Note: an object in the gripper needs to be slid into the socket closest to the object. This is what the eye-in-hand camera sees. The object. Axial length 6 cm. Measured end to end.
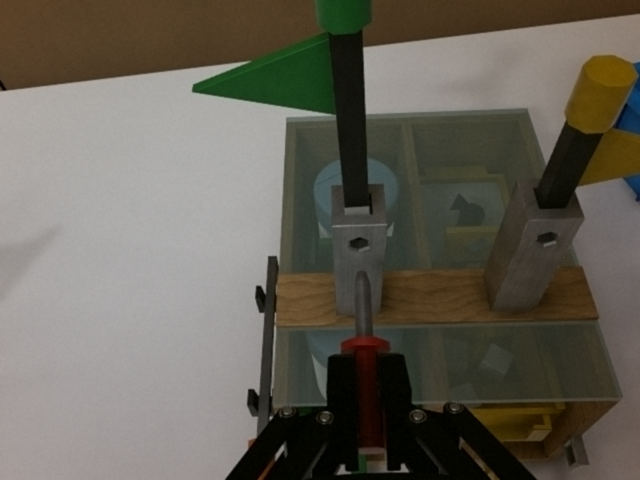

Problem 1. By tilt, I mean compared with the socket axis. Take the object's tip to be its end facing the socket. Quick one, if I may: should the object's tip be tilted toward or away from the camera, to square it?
Away

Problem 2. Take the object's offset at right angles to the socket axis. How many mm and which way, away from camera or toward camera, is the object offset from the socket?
5.0 mm toward the camera.

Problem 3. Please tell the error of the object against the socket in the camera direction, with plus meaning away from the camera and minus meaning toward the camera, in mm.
-5.0 mm

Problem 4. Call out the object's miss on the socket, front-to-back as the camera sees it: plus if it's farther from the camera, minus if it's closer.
-5.0 mm
